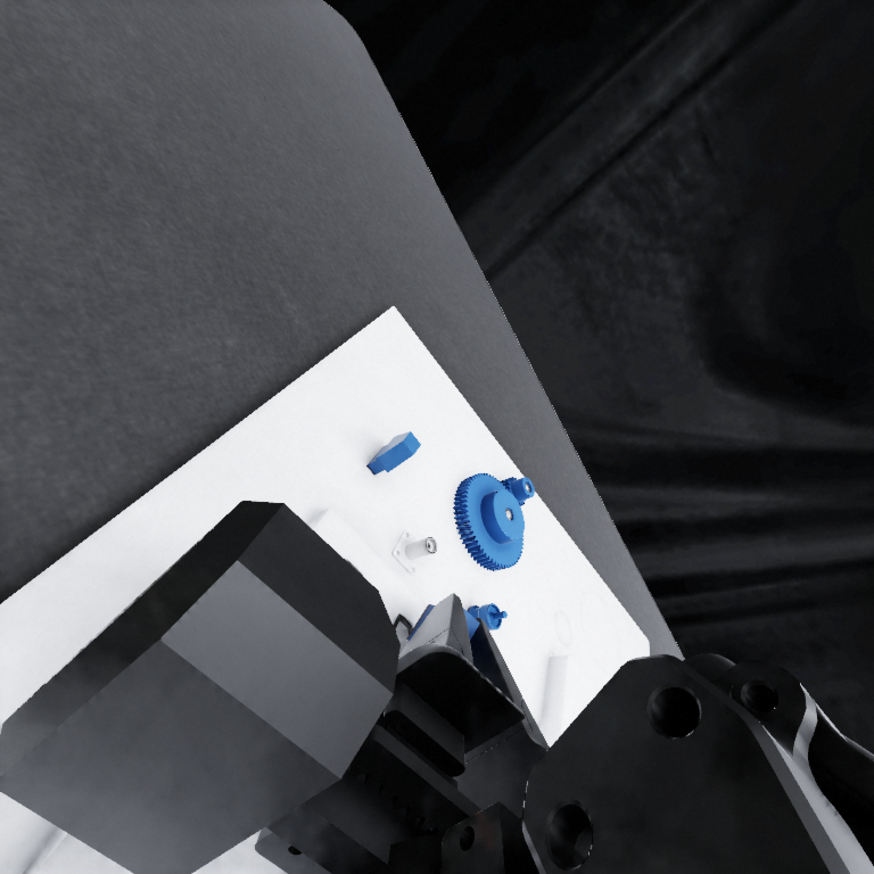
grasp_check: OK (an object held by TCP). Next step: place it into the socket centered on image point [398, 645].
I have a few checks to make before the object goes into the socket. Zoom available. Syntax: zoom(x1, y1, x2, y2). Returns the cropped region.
zoom(370, 570, 490, 690)
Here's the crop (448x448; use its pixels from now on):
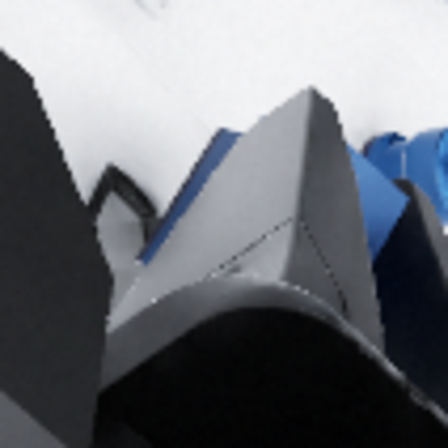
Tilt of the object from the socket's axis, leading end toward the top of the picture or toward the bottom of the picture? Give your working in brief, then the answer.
Leading end at (202, 213)
10 mm back along its center line: (244, 228)
If it were straight, that would be at (264, 203)
The difference has a component of 21.7 px toward the bottom of the picture
At about 9.73 px/mm, that's 21.7 / 9.73 = 2.2 mm
Its rear end leans asin(2.2 / 10) = 13° that way, so its leading end points toward the top of the picture
=> Up
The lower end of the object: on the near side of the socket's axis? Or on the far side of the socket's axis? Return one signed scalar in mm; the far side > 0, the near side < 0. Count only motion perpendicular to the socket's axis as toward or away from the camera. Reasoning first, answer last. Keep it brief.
Leading end at (202, 213), socket at (107, 283)
Gap along the axis ≈ 7.9 mm
Pushed straight in, it lands at (156, 221)
Its miss has a component of 54.6 px to the far side
Scale that way ≈ 6.21 px/mm
Offset = 54.6 / 6.21 = 8.8 mm
=> 8.8
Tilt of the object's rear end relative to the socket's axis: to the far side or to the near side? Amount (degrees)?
18° to the near side
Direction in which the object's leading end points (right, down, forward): [-0.50, 0.22, 0.84]
